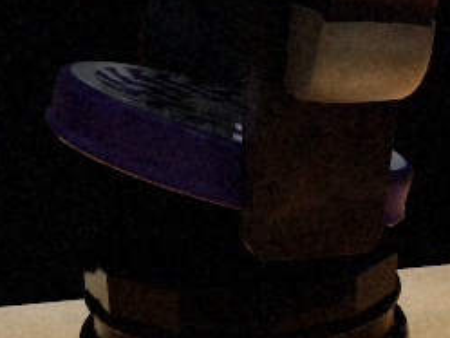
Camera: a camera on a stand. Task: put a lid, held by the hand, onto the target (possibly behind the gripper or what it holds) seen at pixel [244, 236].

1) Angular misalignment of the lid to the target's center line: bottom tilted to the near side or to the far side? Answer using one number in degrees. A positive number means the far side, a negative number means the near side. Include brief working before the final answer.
If it were straight, the lid would be seen about 77° from end-on
It's seen about 79° from end-on
Its back end leans 79 - 77 = 2° to the far side, so its bottom points to the near side
=> -2
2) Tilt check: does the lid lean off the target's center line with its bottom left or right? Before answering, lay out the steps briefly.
Bottom at [231, 164]
10 mm back along its center line: [245, 112]
If it were straight, that would be at [229, 110]
The difference has a component of 15.6 px right
At about 5.51 px/mm, that's 15.6 / 5.51 = 2.8 mm
Its back end leans asin(2.8 / 10) = 16° that way, so its bottom points left
=> Left
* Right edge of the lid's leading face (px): [400, 209]
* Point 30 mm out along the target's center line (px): [238, 80]
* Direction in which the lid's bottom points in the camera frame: [-0.29, 0.91, 0.28]
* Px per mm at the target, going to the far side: 1.6
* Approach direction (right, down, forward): [-0.02, 0.93, 0.37]
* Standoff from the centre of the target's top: 14.8 mm
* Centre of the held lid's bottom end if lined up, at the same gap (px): [241, 162]
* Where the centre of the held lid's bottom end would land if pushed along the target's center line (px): [234, 239]
